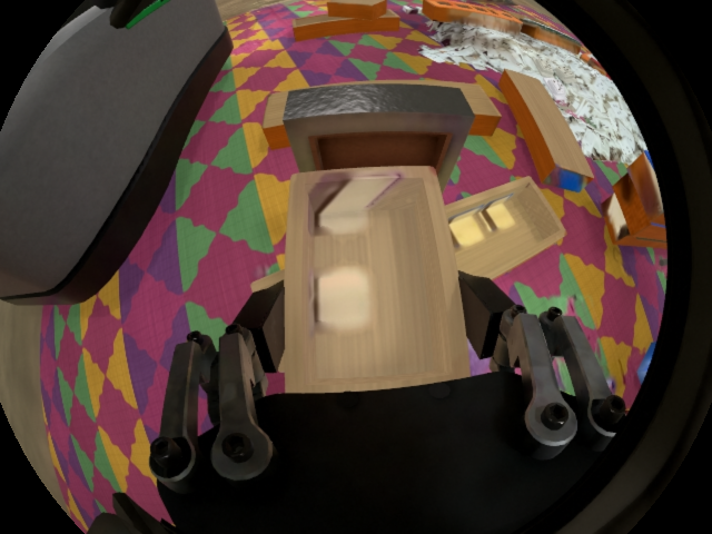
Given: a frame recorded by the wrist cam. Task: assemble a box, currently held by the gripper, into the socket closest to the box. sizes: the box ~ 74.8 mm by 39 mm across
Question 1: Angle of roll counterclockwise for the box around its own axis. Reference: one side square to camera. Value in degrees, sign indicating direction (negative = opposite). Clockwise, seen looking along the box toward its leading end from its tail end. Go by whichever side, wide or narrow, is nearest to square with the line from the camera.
-2
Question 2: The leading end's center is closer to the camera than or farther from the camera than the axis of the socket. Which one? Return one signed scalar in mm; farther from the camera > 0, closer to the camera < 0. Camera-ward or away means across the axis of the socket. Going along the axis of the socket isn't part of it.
-5.8
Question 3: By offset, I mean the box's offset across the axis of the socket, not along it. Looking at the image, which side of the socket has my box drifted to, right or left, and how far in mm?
Left, 12.4 mm
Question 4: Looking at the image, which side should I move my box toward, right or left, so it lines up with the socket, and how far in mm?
Right, 12.4 mm
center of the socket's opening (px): (380, 157)
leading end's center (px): (363, 189)
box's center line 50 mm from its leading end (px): (370, 273)
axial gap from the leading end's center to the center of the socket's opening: 27.9 mm
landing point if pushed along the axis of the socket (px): (360, 153)
